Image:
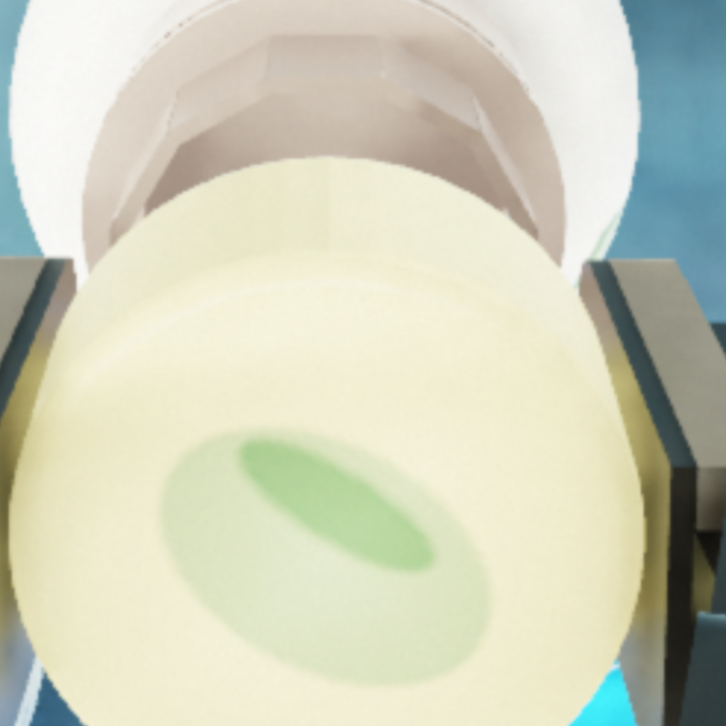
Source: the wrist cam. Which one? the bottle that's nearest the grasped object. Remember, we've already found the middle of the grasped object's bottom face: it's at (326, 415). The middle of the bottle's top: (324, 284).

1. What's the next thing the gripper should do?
Tilt the grasped object's back end 5 degrees toward the viewer, pivoting on its leading end. Move the grasped object 4.2 mm toward the viewer. Then slide it straight on.
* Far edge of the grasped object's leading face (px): (325, 663)
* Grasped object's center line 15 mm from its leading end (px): (326, 532)
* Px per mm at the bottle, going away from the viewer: 12.2
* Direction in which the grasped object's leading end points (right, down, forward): [0.01, -0.22, 0.97]
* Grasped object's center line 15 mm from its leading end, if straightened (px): (326, 513)
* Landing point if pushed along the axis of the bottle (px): (326, 335)
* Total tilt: 5 degrees
